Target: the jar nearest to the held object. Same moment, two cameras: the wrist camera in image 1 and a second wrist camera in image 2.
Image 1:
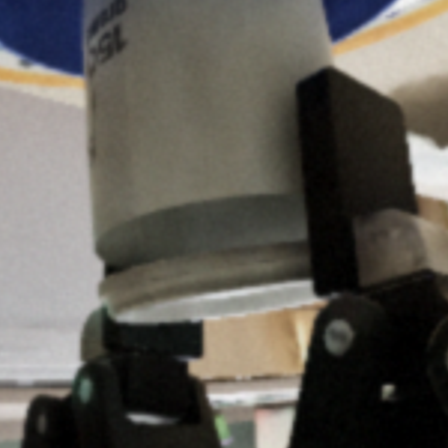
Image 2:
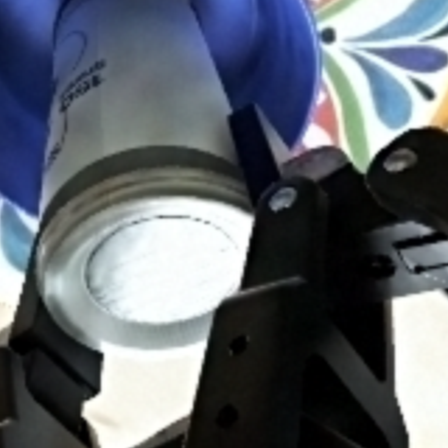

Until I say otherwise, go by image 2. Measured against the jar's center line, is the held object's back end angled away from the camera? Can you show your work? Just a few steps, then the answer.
If it were straight, the held object would be seen about 43° from end-on
It's seen about 49° from end-on
Its back end leans 49 - 43 = 6° away from the camera, so its leading end points toward the camera
Answer: yes

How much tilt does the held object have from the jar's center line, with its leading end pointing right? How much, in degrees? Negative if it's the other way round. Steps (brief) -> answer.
Leading end at (163, 262)
10 mm back along its center line: (168, 303)
If it were straight, that would be at (168, 300)
The difference has a component of 0.7 px left
At about 5.34 px/mm, that's 0.7 / 5.34 = 0.1 mm
Its back end leans asin(0.1 / 10) = 1° that way, so its leading end points right
Answer: 1
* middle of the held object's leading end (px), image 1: (238, 270)
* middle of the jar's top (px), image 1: (231, 241)
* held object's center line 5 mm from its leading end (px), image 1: (242, 298)
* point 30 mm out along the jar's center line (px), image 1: (253, 407)
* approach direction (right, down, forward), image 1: [-0.14, -0.92, 0.38]
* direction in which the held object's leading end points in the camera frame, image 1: [-0.15, -0.95, 0.29]
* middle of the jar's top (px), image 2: (157, 245)
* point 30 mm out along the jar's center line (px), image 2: (173, 366)
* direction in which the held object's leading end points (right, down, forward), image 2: [-0.11, -0.55, 0.83]
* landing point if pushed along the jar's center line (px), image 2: (160, 243)
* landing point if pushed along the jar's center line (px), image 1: (234, 240)
